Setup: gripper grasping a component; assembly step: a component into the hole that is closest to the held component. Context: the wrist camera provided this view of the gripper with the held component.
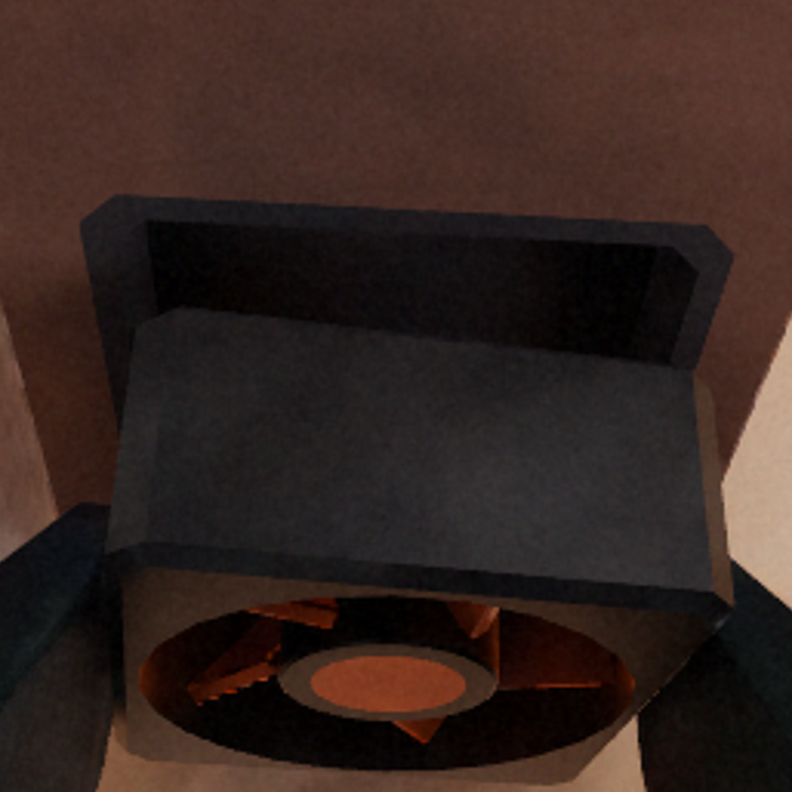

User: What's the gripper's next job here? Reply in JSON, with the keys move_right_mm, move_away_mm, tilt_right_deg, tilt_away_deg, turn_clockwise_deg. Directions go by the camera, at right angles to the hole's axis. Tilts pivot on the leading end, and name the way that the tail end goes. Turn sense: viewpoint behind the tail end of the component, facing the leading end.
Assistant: {"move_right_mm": 0.3, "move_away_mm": -0.6, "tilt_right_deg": 1, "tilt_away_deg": -7, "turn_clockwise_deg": -6}
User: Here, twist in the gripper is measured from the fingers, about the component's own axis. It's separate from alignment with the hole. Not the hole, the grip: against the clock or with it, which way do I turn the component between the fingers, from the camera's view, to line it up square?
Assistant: against
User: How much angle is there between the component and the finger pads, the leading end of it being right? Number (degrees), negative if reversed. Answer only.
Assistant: 0
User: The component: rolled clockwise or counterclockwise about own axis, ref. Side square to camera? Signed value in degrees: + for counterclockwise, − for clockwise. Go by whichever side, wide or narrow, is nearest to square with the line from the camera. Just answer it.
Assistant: -8
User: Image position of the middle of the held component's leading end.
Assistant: (394, 472)
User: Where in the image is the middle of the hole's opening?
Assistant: (398, 420)
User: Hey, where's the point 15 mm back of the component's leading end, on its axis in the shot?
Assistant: (389, 637)
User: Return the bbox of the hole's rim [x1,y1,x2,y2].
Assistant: [109, 218, 707, 565]
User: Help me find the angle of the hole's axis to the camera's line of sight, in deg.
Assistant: 51
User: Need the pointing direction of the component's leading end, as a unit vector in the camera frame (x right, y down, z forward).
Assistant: [0.00, -0.88, 0.48]
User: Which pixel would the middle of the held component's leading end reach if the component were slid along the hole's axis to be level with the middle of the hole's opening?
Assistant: (394, 424)
